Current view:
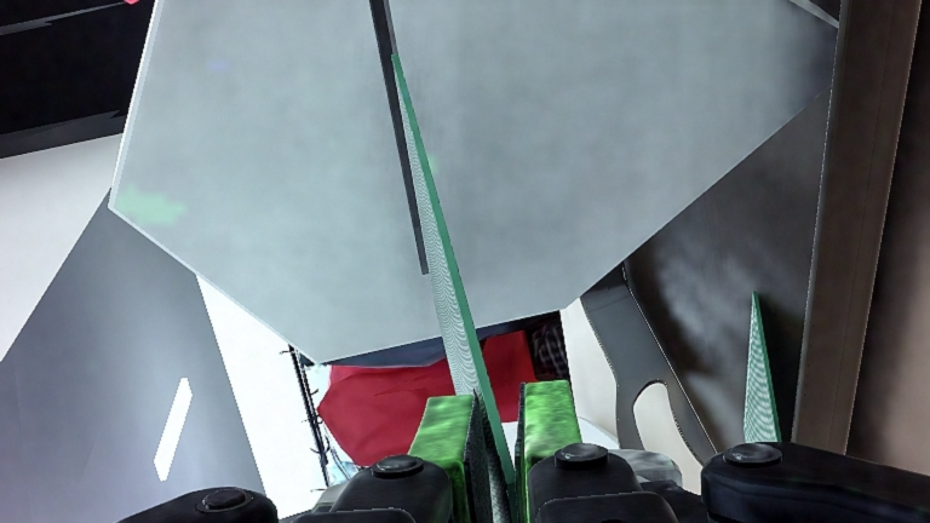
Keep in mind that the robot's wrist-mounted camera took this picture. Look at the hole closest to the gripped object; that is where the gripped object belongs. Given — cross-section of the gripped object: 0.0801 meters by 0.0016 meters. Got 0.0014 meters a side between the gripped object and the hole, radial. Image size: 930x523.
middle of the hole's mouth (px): [406, 147]
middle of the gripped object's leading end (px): [418, 193]
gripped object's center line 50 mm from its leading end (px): [452, 329]
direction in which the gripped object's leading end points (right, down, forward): [-0.18, -0.63, 0.75]
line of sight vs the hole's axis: 30 degrees
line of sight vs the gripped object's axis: 37 degrees

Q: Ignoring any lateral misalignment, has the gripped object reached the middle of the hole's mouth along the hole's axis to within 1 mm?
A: no
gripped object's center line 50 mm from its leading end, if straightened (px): [453, 317]
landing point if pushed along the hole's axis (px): [413, 176]

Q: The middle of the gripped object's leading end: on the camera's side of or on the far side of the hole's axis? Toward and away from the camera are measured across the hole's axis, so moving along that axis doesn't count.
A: far side

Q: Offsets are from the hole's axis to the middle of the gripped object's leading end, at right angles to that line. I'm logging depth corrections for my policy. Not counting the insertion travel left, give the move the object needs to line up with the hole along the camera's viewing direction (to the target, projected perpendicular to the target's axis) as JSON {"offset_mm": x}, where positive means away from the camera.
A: {"offset_mm": -9}

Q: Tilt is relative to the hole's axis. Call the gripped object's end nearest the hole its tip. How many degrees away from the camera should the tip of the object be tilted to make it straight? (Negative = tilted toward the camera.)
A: 4°
